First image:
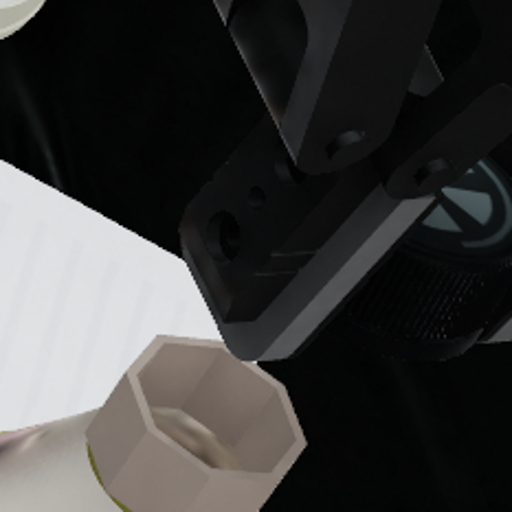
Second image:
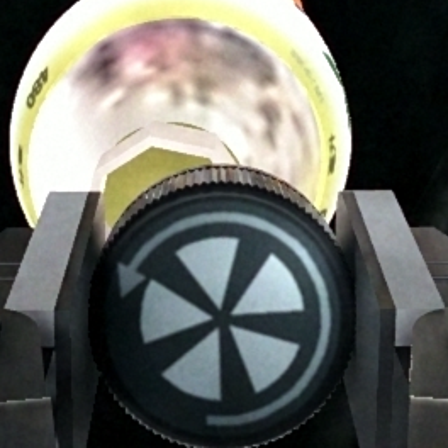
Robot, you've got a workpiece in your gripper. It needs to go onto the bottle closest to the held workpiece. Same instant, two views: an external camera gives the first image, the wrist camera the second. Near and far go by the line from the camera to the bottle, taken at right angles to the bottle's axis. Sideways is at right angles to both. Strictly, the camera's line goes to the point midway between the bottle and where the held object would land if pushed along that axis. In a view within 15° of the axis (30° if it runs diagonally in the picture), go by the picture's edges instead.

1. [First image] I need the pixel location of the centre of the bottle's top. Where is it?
(217, 407)
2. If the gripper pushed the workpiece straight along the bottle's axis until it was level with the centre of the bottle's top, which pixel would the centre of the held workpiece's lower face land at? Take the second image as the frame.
(222, 229)
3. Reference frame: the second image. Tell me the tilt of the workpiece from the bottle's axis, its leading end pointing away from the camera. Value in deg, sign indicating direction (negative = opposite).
+6
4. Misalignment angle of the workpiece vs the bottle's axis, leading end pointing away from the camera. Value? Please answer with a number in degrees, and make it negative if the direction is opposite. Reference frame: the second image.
+6
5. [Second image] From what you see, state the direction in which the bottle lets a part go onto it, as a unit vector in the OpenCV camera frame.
[0.00, -0.12, 0.99]
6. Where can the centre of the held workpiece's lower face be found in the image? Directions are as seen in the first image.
(367, 276)
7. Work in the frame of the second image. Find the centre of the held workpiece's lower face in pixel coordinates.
(221, 286)
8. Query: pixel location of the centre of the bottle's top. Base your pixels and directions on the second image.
(166, 220)
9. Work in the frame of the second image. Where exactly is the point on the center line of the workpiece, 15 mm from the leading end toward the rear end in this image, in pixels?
(222, 315)
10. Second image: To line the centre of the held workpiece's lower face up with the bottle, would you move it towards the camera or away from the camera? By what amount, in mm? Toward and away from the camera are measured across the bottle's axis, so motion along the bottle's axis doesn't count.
Towards, 1 mm
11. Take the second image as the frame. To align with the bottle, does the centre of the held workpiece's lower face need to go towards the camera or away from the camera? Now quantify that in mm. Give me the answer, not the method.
Towards, 1 mm
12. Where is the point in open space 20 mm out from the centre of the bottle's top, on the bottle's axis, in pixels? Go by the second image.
(158, 260)
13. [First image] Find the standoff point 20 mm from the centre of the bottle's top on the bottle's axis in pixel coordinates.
(287, 304)
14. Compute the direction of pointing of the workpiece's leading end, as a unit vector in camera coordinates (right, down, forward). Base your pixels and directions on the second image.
[-0.01, -0.02, 1.00]
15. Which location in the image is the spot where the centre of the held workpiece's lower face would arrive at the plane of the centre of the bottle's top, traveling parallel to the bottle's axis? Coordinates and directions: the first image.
(272, 410)
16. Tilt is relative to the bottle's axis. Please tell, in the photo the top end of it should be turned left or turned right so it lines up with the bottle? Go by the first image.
right
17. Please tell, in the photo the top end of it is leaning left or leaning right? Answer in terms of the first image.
left
